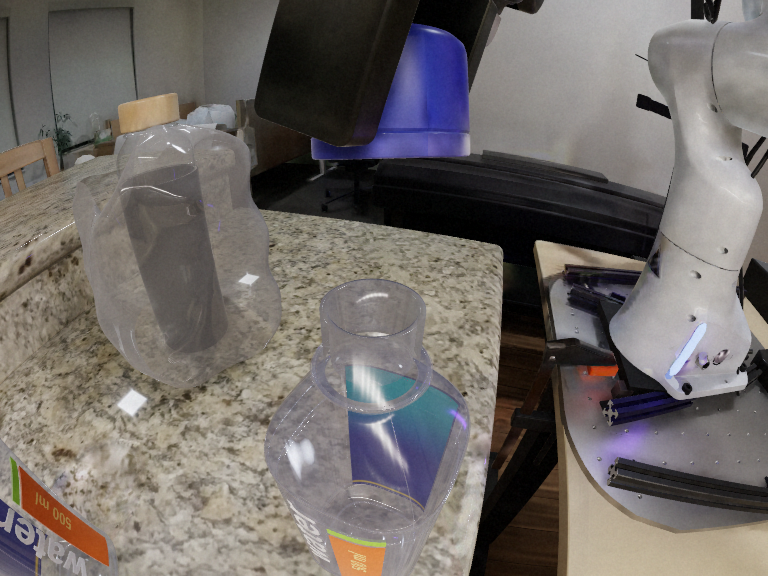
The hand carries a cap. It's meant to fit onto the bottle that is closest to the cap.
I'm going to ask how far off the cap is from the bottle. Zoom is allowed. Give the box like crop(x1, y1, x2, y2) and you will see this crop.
crop(180, 90, 610, 520)
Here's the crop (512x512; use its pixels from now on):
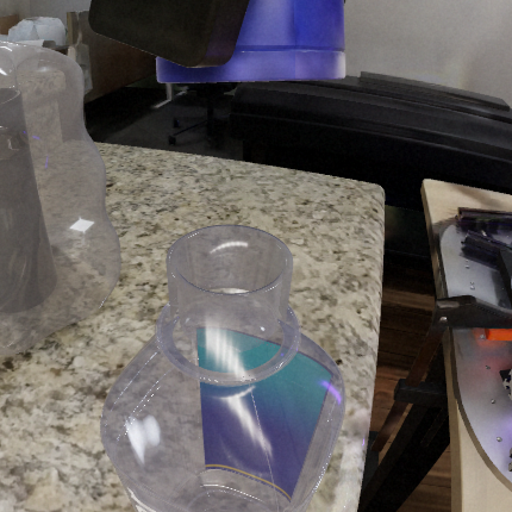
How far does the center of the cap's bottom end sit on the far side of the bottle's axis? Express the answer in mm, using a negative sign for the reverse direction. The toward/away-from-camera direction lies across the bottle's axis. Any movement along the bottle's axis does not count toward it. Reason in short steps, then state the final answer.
Bottom at x=251, y=77, bottle at x=229, y=257
Gap along the axis ≈ 35.0 mm
Pushed straight on, it lands at x=243, y=252
Its miss has a component of 5.5 px away from the camera
Scale that way ≈ 2.9 px/mm
Offset = 5.5 / 2.9 = 1.9 mm
So: +1.9
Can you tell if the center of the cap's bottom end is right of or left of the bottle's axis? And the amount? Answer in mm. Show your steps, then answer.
Bottom at x=251, y=77, bottle at x=229, y=257
Gap along the axis ≈ 35.0 mm
Pushed straight on, it lands at x=243, y=252
Its miss has a component of 13.6 px right
Scale that way ≈ 5.02 px/mm
Offset = 13.6 / 5.02 = 2.7 mm
So: 2.7 mm right
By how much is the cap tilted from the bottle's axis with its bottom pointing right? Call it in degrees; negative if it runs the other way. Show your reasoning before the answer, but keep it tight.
Bottom at x=251, y=77
10 mm back along its center line: x=249, y=18
If it were straight, that would be at x=253, y=18
The difference has a component of 4.0 px left
At about 6.25 px/mm, that's 4.0 / 6.25 = 0.6 mm
Its rear end leans asin(0.6 / 10) = 3° that way, so its bottom points right
So: +3
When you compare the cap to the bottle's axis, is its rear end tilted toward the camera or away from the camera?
away
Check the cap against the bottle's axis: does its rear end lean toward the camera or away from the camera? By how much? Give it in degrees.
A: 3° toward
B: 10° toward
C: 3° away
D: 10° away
D
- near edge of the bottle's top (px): x=227, y=300
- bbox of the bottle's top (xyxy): [165, 224, 293, 300]
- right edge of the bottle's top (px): x=293, y=259
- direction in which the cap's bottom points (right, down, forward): [0.03, 0.92, 0.39]
